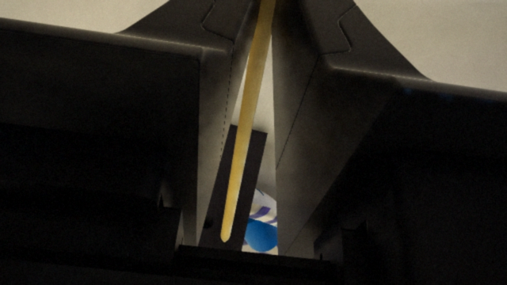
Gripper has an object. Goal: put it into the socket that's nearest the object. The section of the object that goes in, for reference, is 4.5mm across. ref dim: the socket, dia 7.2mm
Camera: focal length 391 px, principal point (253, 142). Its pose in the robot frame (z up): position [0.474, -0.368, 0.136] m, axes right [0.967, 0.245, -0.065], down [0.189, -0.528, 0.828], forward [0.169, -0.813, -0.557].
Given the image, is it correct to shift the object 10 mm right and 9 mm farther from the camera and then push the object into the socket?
Not yet. That move goes the wrong way. Tilt the object's back end 7° closer to the camera, pivoting on its leading end. Shift the object 10 mm left and 9 mm farther from the camera. Then push it straight in.
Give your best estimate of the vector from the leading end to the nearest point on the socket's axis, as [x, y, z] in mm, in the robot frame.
[-9.9, -1.2, -9.1]
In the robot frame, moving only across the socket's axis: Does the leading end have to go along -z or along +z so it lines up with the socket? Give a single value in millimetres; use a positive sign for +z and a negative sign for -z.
-9
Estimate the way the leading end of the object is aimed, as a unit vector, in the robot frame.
[0.11, -0.99, 0.13]
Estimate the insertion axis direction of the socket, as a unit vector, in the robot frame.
[0.12, -0.99, 0.00]
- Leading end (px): (224, 240)
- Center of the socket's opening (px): (206, 221)
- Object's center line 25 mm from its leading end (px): (229, 214)
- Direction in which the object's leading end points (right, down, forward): [-0.14, 0.65, 0.75]
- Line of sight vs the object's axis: 27°
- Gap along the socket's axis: 1 mm
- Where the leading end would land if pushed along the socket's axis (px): (224, 241)
